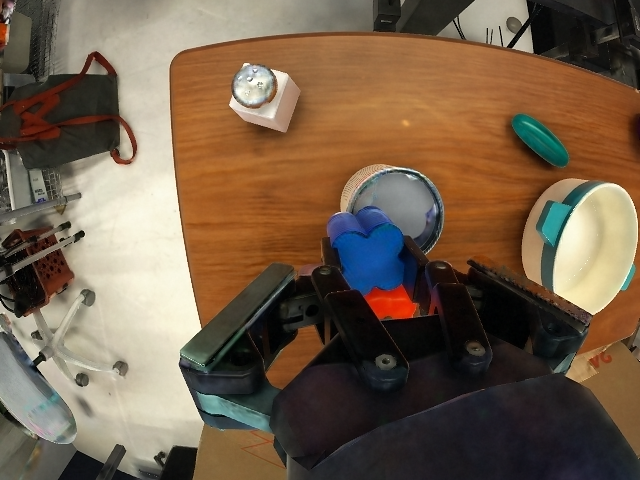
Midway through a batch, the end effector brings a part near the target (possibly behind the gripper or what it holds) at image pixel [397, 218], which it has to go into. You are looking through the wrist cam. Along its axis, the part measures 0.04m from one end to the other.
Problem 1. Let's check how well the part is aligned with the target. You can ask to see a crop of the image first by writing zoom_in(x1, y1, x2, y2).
zoom_in(280, 80, 530, 330)
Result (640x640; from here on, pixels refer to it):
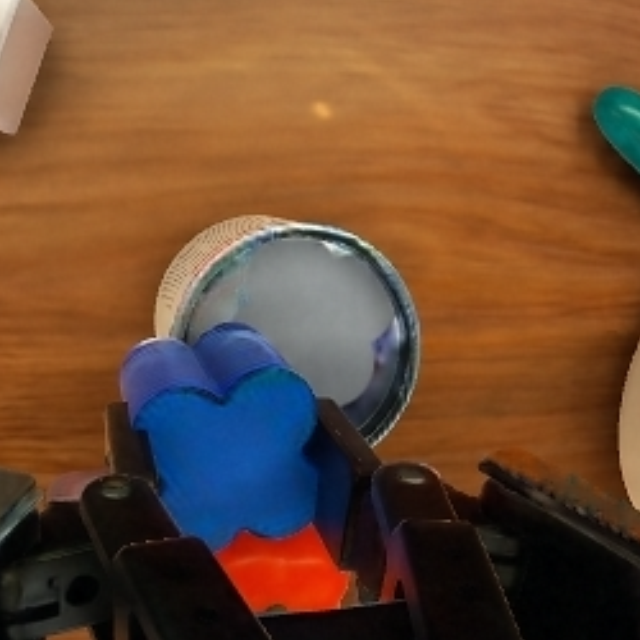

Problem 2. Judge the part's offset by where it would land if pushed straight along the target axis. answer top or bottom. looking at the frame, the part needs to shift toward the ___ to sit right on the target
top

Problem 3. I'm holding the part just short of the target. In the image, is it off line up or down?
down

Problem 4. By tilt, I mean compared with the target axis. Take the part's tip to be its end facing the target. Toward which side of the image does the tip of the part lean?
Left

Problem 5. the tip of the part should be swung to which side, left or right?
right

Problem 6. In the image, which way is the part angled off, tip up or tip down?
Tip up

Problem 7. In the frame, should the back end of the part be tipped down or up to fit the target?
up

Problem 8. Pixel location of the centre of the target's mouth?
(299, 354)

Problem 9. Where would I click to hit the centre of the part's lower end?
(201, 402)

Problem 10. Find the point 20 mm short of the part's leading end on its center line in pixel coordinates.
(216, 431)

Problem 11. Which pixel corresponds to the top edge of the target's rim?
(305, 236)

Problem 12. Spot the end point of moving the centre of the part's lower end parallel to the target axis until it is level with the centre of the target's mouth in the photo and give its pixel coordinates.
(200, 399)

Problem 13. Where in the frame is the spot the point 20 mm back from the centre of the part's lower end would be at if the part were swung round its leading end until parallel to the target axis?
(213, 426)

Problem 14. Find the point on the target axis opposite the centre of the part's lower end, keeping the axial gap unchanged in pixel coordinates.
(302, 357)
